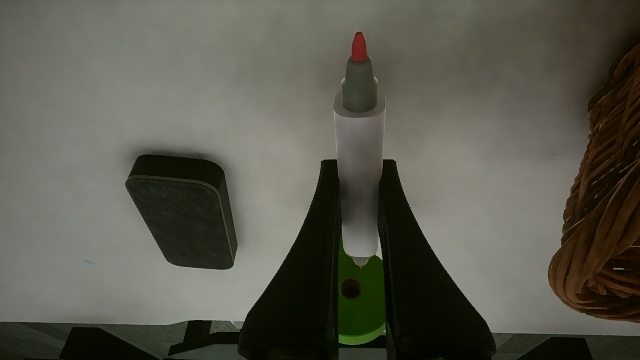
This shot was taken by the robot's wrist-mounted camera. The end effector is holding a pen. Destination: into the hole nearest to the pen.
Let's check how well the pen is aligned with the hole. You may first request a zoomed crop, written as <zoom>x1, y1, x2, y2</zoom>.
<zoom>310, 210, 410, 310</zoom>
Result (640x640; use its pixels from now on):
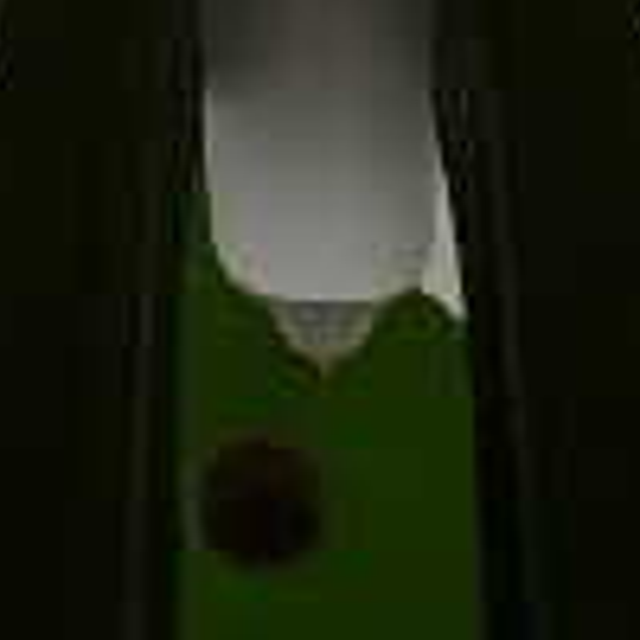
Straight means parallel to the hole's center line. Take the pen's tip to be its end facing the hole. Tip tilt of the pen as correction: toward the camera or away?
As correction, the tip should be tilted 6° away from the camera.
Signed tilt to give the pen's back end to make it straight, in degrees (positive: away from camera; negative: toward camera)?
-6°
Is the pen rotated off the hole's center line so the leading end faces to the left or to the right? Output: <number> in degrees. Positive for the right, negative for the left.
0
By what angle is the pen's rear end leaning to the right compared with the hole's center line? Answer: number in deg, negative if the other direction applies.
0
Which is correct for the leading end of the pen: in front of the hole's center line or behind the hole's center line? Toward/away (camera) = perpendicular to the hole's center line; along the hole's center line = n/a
behind
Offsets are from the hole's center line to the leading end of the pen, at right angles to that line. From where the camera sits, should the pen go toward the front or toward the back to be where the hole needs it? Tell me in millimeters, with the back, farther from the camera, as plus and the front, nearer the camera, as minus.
-2 mm
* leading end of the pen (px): [325, 371]
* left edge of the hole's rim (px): [196, 502]
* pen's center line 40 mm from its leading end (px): [322, 67]
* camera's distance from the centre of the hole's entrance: 21.2 cm
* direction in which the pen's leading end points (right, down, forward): [0.08, 0.69, 0.72]
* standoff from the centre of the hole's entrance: 22 mm
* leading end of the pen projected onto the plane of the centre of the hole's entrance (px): [324, 476]
